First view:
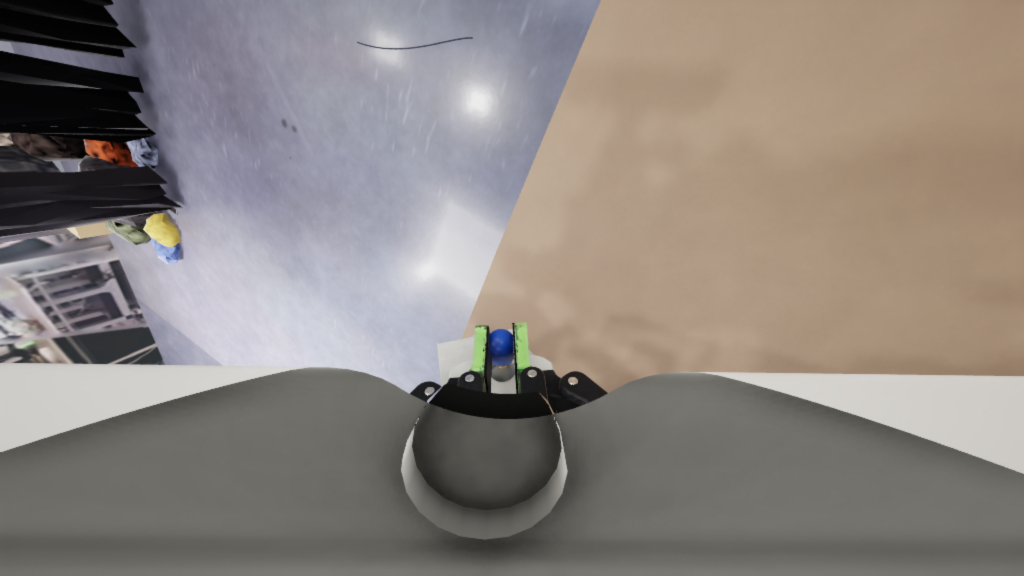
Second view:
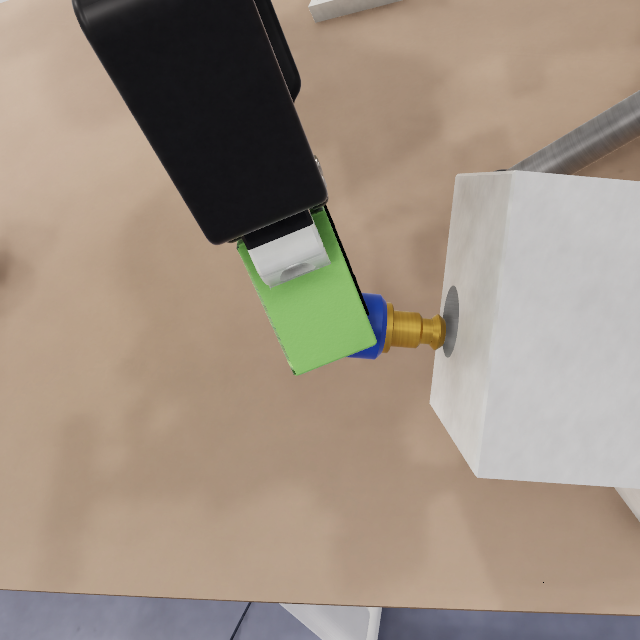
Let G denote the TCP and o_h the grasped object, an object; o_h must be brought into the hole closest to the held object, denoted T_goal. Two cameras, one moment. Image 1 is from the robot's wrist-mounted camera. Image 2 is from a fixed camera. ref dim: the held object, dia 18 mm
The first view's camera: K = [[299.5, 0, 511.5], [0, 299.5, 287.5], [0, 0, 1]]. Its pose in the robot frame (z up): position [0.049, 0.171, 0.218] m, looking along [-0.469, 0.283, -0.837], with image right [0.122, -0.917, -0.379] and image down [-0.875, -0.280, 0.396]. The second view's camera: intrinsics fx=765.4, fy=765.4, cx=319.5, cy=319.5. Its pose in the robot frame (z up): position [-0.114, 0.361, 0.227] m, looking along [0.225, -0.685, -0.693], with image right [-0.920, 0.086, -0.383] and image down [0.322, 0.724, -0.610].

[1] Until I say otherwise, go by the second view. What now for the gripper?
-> Move the object 3.2 mm toward the top of the picture and 1.1 mm to the near side. Then slide it straight in.
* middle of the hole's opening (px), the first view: (502, 367)
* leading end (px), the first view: (501, 362)
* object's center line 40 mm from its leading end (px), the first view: (500, 340)
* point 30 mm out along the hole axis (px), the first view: (502, 351)
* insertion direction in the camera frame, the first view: [-0.03, 0.55, 0.83]
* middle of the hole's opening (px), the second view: (450, 321)
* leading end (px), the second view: (443, 332)
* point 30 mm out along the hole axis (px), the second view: (341, 313)
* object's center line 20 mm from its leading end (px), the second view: (371, 326)
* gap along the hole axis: 1.5 mm
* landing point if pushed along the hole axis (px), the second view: (448, 333)
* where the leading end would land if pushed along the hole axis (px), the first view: (501, 363)
